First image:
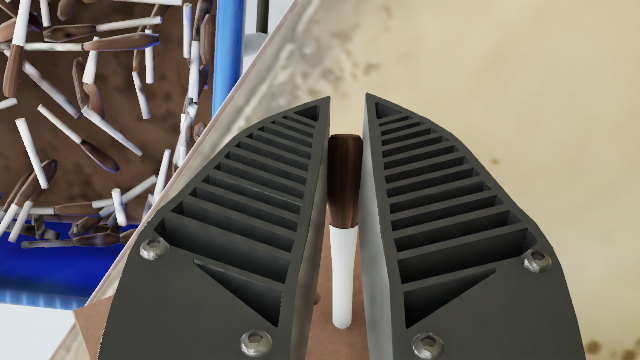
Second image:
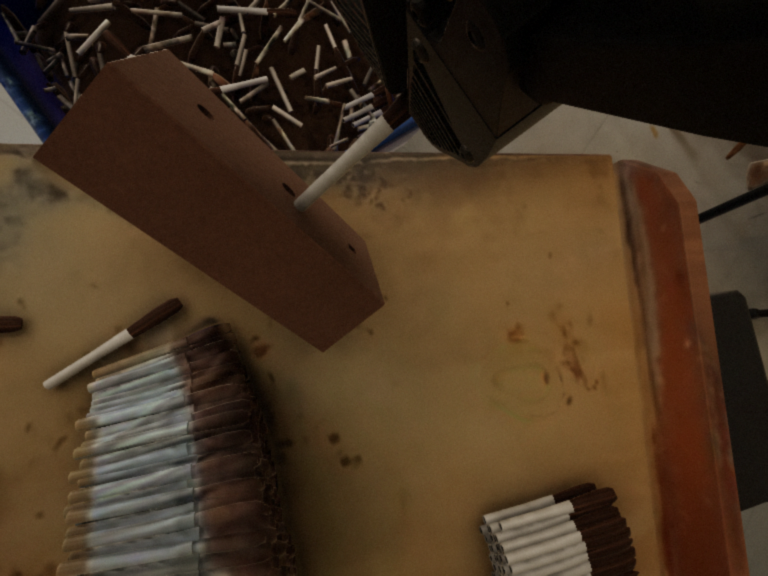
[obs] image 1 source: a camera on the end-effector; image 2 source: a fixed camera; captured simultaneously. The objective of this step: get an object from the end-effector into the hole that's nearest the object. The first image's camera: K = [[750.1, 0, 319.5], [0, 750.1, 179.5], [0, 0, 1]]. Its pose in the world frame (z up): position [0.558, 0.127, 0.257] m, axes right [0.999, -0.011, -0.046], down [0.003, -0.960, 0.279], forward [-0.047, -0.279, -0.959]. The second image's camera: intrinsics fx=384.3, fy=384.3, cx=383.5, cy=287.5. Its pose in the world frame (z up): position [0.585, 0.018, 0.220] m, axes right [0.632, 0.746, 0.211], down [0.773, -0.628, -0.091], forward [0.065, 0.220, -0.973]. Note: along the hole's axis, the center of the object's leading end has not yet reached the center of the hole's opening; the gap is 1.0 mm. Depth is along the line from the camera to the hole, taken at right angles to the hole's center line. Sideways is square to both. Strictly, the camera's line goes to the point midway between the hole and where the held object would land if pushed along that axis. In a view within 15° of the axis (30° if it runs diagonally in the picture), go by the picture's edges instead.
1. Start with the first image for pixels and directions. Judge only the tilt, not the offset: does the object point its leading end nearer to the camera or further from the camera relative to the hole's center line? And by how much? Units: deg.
7° further
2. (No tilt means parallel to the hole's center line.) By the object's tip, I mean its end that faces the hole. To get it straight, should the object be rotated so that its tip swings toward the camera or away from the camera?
Toward the camera
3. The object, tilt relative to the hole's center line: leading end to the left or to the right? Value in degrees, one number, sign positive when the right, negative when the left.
-1
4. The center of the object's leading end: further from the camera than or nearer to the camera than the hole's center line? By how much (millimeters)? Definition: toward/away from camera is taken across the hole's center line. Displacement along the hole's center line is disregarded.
8.3 mm nearer
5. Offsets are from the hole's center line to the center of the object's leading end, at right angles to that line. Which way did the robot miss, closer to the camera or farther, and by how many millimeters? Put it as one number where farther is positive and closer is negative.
-8.3 mm
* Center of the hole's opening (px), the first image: (308,297)
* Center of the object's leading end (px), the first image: (342,320)
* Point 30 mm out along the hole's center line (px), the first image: (303,215)
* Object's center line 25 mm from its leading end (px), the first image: (342,264)
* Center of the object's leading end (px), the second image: (298,206)
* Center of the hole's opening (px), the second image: (288,189)
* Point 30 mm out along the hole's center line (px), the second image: (351,130)
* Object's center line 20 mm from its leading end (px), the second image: (340,167)
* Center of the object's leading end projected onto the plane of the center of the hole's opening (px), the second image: (296,208)
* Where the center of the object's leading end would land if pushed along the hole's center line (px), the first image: (342,323)
